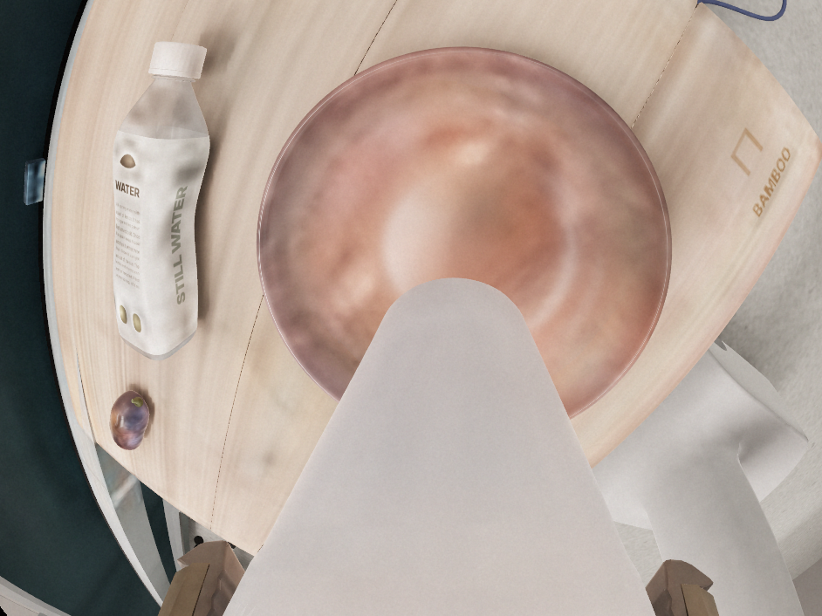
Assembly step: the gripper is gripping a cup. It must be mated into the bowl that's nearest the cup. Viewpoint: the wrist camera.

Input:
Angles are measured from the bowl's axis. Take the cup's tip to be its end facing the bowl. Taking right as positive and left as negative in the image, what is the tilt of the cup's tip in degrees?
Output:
-5°

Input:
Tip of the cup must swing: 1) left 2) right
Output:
2

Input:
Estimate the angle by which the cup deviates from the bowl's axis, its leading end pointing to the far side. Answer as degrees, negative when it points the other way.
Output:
-11

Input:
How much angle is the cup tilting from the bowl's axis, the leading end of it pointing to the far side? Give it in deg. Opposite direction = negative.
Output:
-11

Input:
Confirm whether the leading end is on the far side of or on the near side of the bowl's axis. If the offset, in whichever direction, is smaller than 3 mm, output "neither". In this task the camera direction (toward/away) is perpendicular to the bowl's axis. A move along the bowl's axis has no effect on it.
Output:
far side
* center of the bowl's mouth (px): [459, 283]
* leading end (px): [453, 338]
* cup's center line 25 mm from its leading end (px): [453, 381]
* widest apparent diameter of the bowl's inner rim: 406 px
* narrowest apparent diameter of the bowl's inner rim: 386 px
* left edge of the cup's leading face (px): [382, 331]
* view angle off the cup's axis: 41°
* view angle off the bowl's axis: 21°
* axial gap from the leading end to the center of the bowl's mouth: 20.0 mm
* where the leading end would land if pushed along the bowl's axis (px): [456, 317]
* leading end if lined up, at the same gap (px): [456, 301]
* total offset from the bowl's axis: 17.1 mm
